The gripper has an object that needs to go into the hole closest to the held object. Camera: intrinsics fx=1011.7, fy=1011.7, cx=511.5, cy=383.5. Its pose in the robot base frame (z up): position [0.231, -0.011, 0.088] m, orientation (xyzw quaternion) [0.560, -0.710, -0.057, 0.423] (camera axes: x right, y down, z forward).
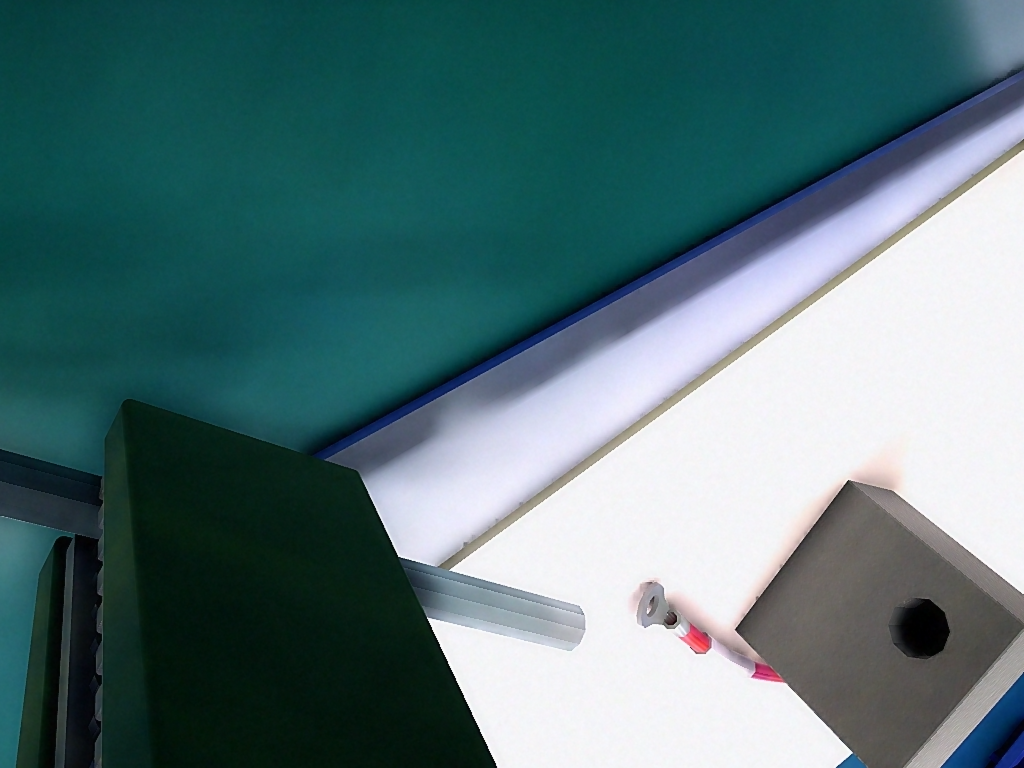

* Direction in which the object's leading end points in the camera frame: [0.80, 0.32, 0.51]
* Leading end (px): (577, 629)

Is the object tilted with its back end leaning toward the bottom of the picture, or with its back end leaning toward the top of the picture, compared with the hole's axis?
Up

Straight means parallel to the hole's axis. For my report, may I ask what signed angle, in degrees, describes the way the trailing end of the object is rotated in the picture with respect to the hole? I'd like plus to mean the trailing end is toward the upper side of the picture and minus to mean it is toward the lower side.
+11°

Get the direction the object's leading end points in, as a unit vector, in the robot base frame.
[-0.59, -0.76, 0.28]
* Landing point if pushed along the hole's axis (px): (916, 628)
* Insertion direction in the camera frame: [0.67, 0.17, 0.72]

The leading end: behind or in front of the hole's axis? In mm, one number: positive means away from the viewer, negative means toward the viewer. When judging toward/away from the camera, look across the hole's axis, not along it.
0.5

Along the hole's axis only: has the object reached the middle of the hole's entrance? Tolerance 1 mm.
No

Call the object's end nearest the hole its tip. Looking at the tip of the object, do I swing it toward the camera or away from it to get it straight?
Away

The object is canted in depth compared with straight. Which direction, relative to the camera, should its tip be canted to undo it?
Away from the camera
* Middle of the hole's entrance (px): (918, 628)

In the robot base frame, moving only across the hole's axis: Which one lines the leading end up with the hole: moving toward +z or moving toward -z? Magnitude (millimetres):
+z, 0.3 mm

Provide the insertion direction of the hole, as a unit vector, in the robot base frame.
[-0.62, -0.79, 0.00]
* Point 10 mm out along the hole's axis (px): (897, 628)
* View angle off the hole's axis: 21°
